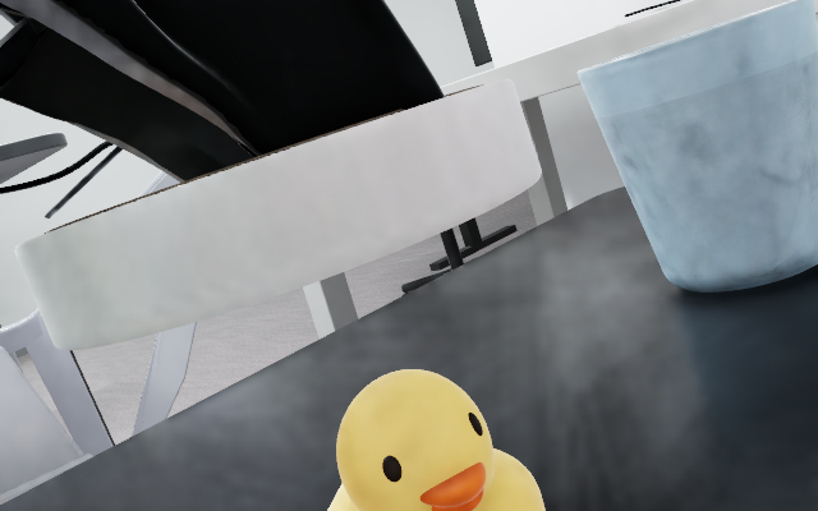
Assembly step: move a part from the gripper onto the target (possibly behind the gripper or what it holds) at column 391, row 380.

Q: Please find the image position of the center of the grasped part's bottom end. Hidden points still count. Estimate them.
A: [306, 254]

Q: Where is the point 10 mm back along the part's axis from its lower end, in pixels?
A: [287, 202]

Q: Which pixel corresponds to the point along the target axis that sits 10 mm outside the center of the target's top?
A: [373, 328]

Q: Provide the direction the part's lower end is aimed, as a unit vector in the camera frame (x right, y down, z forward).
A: [0.32, 0.93, 0.15]

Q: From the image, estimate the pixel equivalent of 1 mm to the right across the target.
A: 5.6

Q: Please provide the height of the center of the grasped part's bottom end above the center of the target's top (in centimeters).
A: 2.5

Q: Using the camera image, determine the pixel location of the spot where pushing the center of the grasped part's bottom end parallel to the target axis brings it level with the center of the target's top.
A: [351, 381]

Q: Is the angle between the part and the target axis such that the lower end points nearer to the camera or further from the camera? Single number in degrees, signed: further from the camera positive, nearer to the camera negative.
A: 0

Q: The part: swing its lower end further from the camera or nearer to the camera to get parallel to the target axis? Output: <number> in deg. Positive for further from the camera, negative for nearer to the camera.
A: 0

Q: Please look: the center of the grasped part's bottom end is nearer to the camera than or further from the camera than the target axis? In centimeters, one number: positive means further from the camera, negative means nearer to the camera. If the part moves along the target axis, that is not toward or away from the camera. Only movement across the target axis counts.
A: 0.8

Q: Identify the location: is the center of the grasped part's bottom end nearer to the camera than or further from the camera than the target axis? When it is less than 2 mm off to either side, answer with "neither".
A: Further

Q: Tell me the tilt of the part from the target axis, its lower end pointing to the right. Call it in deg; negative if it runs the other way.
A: 1

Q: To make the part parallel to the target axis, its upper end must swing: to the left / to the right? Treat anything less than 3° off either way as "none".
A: none

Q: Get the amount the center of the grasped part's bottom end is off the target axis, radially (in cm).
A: 1.1
